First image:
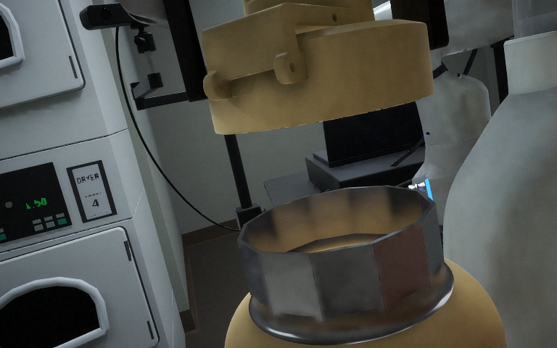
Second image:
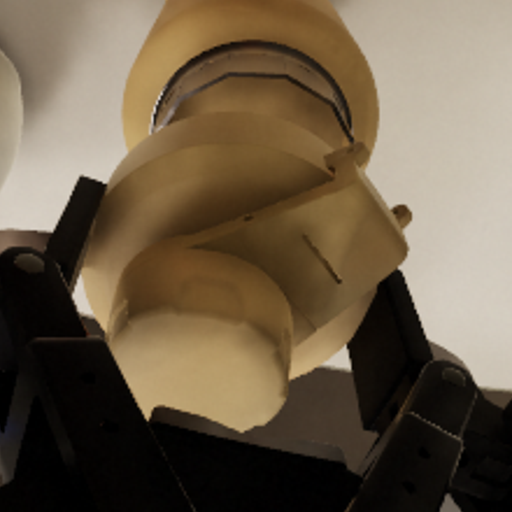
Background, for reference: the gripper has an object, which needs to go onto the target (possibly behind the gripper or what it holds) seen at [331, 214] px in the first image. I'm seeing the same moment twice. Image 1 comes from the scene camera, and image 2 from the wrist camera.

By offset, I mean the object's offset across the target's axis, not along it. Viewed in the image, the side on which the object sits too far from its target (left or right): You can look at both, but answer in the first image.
Right

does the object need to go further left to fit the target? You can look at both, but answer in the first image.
yes

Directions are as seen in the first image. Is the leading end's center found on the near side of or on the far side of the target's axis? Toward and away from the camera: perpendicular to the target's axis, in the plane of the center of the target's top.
far side

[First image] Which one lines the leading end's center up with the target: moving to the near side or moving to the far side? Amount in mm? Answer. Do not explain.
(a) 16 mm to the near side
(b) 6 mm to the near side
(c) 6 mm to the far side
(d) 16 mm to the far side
b

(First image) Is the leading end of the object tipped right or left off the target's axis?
left

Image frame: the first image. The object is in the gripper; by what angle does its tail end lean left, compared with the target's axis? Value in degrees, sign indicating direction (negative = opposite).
-2
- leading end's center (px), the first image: (321, 112)
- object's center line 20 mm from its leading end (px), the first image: (310, 48)
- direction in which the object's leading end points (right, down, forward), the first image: [0.19, 0.96, 0.19]
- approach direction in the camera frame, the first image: [0.21, 0.96, 0.19]
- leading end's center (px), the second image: (232, 237)
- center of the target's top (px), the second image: (253, 172)
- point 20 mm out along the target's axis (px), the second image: (254, 204)
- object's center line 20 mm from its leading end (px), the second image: (229, 281)
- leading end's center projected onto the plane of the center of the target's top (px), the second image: (233, 181)
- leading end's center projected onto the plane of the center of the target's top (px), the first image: (340, 207)

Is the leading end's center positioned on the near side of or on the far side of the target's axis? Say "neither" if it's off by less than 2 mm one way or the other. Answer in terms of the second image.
far side

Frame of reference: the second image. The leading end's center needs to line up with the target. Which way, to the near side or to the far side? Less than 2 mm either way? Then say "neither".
near side
